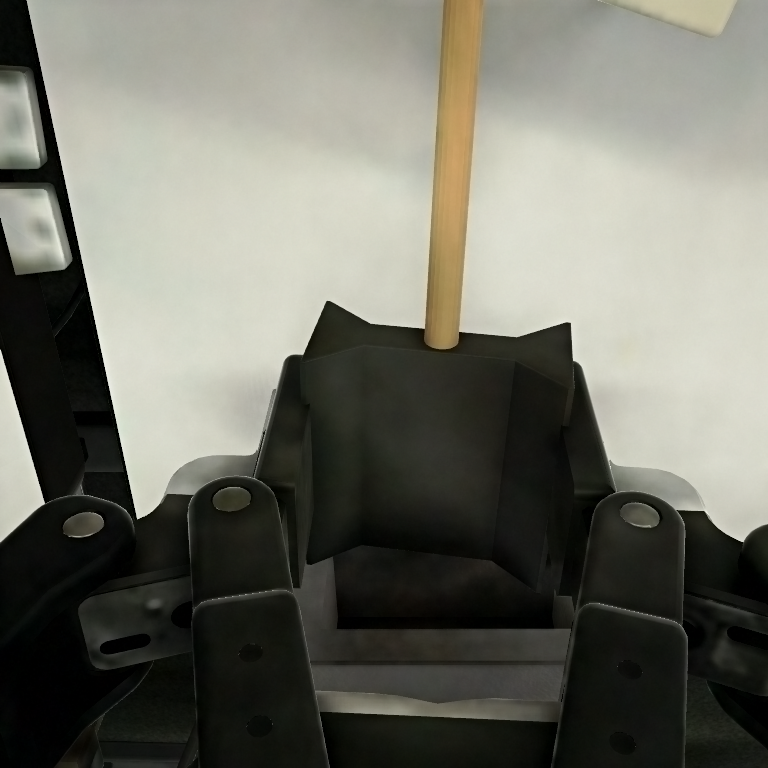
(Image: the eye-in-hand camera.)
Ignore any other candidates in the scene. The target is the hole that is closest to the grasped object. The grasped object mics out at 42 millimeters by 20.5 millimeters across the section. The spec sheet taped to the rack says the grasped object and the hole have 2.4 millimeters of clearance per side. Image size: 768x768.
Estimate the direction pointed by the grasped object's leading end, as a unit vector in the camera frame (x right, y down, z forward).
[-0.02, 0.84, 0.55]

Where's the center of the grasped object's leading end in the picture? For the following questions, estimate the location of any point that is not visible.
[427, 541]

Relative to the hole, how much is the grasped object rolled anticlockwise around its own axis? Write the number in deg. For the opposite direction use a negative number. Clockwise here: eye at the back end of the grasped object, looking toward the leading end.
-6.8

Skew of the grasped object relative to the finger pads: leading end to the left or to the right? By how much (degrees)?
left, 0.4 degrees

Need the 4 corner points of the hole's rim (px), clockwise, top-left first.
[331, 536], [559, 534], [578, 628], [320, 629]

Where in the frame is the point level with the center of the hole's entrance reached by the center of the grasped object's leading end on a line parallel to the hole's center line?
[428, 578]

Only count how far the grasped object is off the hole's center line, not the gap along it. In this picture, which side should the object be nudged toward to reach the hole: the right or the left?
It should be nudged toward the right.

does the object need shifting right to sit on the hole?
yes

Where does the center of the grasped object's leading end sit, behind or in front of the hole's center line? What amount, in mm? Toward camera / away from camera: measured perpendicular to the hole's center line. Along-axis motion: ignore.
0.0 mm

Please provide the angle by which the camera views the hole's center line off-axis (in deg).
46.0 degrees

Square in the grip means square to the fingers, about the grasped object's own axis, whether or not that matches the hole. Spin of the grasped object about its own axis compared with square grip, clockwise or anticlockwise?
clockwise

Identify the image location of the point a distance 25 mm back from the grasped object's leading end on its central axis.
[435, 434]

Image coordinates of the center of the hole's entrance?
[446, 579]

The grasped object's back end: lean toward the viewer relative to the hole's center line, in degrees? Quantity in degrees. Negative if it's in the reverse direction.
+1.2

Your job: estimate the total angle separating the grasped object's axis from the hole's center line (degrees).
3.4 degrees
